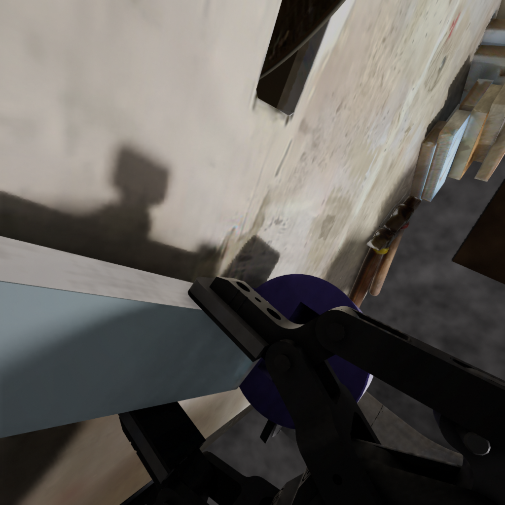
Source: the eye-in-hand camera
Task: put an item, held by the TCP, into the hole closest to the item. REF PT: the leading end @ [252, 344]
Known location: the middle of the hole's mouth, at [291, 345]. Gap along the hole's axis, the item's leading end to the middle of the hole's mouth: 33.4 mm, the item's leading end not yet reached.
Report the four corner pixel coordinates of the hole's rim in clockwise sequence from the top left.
[300, 301], [328, 321], [282, 391], [257, 367]
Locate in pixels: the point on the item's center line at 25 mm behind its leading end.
[224, 344]
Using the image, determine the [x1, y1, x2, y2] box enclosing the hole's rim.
[257, 301, 328, 391]
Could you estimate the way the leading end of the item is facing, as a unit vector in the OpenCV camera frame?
[0.57, 0.27, 0.78]
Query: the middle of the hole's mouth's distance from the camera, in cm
19.5 cm
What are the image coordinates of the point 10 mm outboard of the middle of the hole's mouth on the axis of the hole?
[286, 344]
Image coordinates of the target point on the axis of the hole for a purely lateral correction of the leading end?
[272, 344]
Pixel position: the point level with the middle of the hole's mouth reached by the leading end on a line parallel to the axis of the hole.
[273, 344]
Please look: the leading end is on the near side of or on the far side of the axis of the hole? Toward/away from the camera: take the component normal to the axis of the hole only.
far side
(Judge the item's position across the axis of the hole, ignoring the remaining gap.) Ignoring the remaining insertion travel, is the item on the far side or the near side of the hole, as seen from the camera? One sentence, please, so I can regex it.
It is on the far side.
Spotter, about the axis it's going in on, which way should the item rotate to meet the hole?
Counterclockwise
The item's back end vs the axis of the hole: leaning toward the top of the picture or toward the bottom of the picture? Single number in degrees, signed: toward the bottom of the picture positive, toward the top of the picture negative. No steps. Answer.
+0.5
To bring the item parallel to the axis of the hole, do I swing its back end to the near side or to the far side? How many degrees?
7.7 deg to the near side
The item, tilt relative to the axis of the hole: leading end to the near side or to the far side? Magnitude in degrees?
7.7 deg to the near side
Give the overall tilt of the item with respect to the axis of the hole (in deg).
7.7
